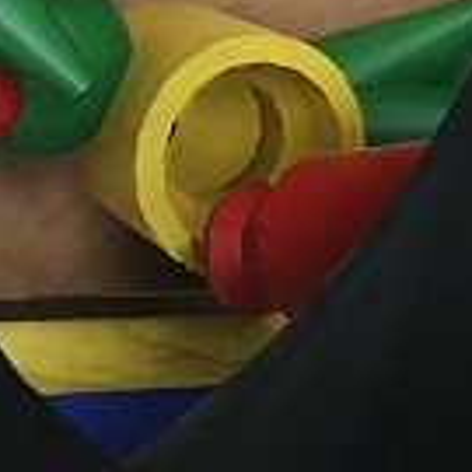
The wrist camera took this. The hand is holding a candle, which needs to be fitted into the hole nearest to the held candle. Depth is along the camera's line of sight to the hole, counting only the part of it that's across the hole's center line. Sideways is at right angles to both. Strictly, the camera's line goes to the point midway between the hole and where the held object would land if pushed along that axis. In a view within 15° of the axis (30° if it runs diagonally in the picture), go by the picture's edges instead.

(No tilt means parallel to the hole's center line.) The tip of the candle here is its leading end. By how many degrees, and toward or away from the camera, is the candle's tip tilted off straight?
15 degrees, toward the camera.

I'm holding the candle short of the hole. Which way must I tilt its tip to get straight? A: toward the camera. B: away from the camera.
B

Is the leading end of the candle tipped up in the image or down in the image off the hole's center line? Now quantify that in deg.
25 degrees down

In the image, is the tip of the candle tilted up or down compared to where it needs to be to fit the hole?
down

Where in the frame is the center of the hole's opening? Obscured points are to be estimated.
(255, 158)

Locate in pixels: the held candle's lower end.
(242, 250)

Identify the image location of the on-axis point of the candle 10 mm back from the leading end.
(321, 243)

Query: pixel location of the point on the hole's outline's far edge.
(328, 202)

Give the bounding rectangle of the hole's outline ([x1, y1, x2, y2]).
[164, 63, 341, 253]

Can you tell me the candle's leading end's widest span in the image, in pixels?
133

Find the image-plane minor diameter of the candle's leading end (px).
91

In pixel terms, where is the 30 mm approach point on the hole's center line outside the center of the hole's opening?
(390, 229)

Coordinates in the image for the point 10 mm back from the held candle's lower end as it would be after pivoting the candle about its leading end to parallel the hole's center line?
(283, 277)

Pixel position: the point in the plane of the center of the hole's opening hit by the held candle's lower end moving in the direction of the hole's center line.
(224, 238)

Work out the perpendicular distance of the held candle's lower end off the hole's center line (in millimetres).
8.0
